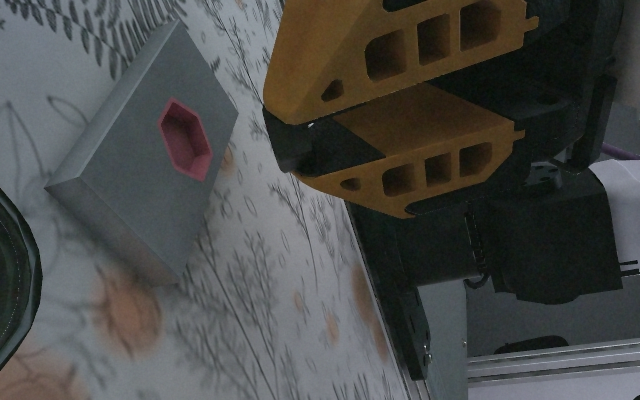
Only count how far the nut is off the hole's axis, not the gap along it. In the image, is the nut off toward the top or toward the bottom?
Bottom
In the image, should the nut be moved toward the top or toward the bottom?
Top
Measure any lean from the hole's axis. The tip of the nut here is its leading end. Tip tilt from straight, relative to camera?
21° toward the camera.
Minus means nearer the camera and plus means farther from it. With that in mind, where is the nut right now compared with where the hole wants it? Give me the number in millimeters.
-13.6 mm
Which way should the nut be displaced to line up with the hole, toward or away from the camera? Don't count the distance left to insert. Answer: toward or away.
away
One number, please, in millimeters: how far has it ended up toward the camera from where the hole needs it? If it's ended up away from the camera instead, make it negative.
+13.6 mm
